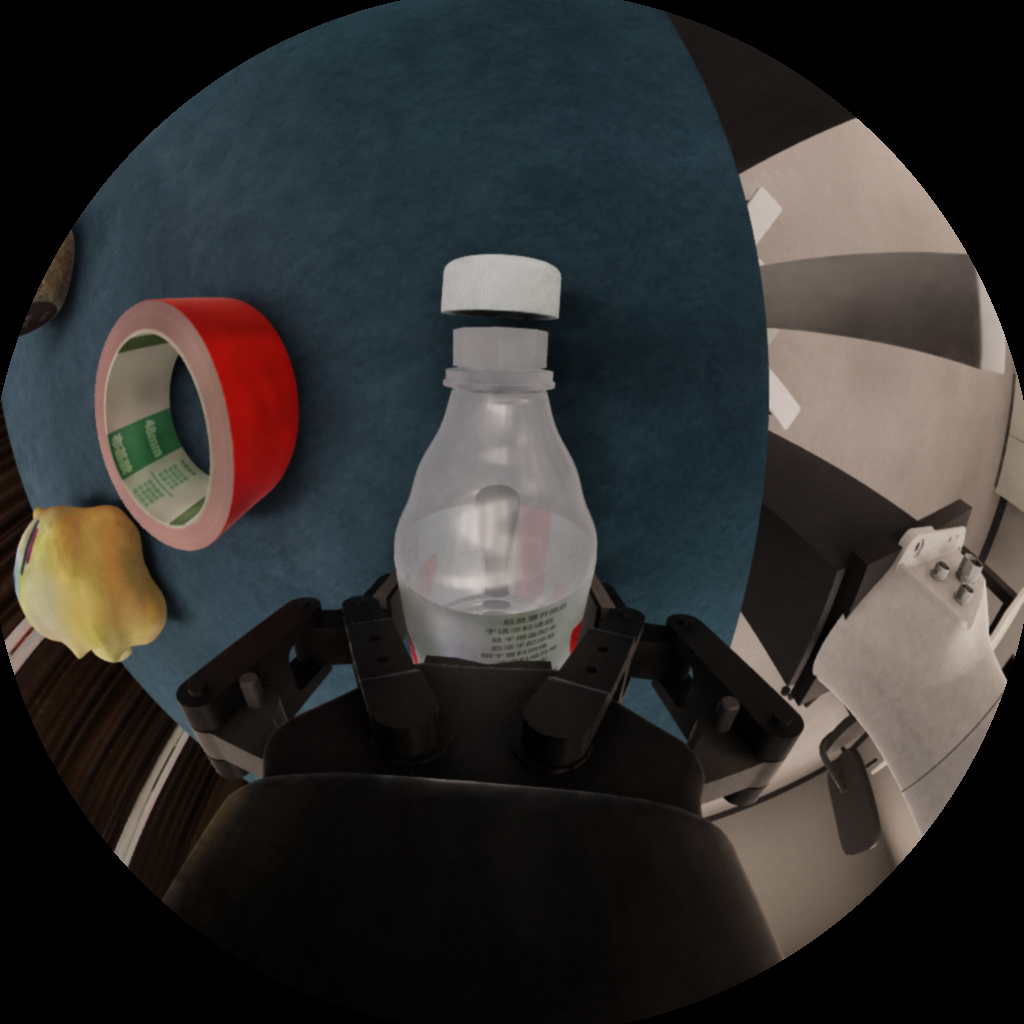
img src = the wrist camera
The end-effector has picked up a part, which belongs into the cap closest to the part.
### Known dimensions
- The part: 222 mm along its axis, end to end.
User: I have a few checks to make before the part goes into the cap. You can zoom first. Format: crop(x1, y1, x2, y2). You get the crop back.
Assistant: crop(360, 230, 740, 610)
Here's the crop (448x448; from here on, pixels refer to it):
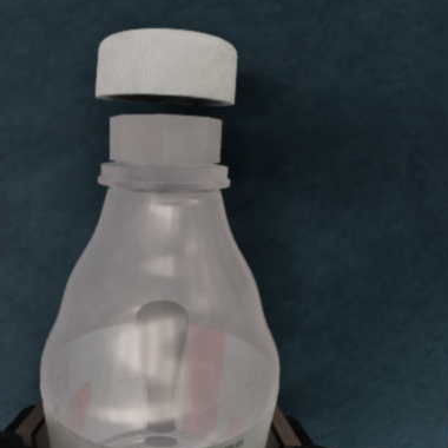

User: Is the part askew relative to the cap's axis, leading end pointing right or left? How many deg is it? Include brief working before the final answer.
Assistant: Leading end at (166, 117)
50 mm back along its center line: (160, 309)
If it were straight, that would be at (155, 308)
The difference has a component of 4.6 px right
At about 3.72 px/mm, that's 4.6 / 3.72 = 1.2 mm
Its rear end leans asin(1.2 / 50) = 1° that way, so its leading end points left
Final answer: left, 1°
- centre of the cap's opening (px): (164, 99)
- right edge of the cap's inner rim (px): (225, 103)
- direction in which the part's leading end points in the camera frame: [0.04, -0.90, -0.44]
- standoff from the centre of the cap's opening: 4.2 mm
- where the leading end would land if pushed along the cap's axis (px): (167, 100)
